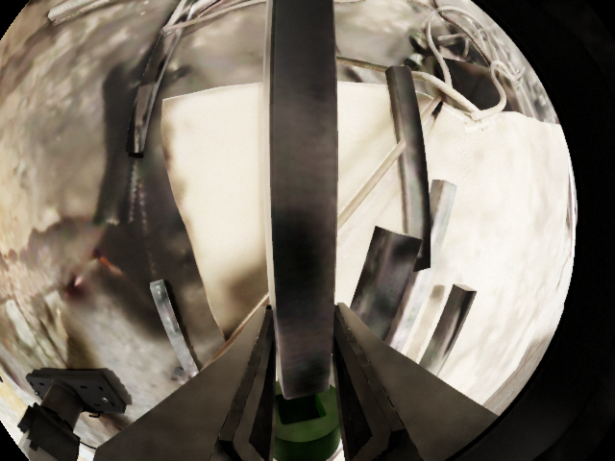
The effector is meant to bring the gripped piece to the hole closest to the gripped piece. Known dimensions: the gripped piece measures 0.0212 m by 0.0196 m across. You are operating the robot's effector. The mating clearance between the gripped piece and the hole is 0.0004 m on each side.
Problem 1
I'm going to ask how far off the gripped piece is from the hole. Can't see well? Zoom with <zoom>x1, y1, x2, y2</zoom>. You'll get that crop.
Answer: <zoom>180, 210, 410, 440</zoom>
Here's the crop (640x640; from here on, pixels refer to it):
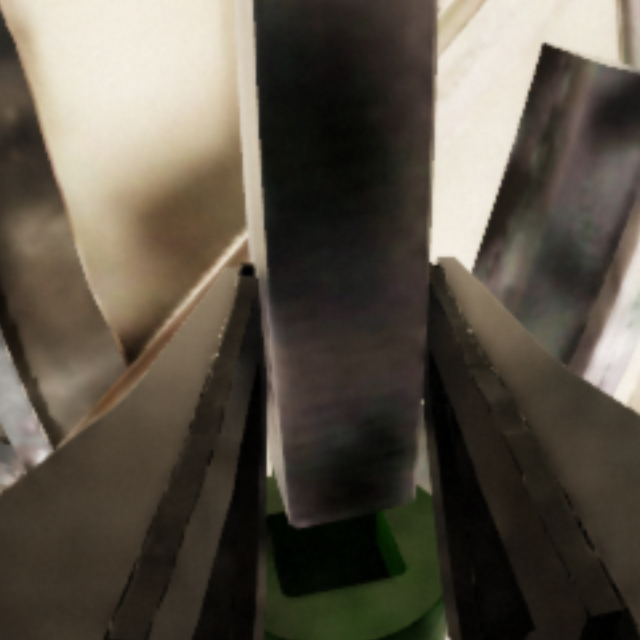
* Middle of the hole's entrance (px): (332, 544)
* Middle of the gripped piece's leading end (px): (339, 475)
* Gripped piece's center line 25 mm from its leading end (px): (336, 369)
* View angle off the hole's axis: 37°
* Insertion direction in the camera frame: [0.01, 0.97, 0.23]
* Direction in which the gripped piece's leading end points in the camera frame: [0.01, 0.97, 0.24]
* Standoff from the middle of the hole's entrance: 15 mm
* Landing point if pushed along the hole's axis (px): (341, 525)
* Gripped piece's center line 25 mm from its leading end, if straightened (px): (335, 367)

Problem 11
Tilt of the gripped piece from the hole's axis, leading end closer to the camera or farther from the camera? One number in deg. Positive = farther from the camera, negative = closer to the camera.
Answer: 1

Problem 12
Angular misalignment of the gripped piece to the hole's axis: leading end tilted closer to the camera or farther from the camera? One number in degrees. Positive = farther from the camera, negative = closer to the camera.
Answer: 1

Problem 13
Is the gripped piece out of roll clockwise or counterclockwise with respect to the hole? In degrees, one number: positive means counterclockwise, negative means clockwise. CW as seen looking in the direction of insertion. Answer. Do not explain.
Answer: 1

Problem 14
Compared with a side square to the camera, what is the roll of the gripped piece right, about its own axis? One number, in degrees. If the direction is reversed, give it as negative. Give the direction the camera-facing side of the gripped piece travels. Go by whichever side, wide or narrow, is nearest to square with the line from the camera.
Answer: 14

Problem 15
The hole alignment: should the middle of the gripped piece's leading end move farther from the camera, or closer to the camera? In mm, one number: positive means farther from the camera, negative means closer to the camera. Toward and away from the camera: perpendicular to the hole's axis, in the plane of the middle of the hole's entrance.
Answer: -5

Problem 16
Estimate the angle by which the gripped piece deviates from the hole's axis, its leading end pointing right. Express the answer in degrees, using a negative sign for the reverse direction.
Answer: 0

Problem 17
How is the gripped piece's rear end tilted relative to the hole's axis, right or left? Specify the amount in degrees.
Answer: 0°

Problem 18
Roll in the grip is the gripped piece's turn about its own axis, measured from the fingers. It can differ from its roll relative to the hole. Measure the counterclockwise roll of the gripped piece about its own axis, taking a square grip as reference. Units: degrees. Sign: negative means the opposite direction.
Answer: 14
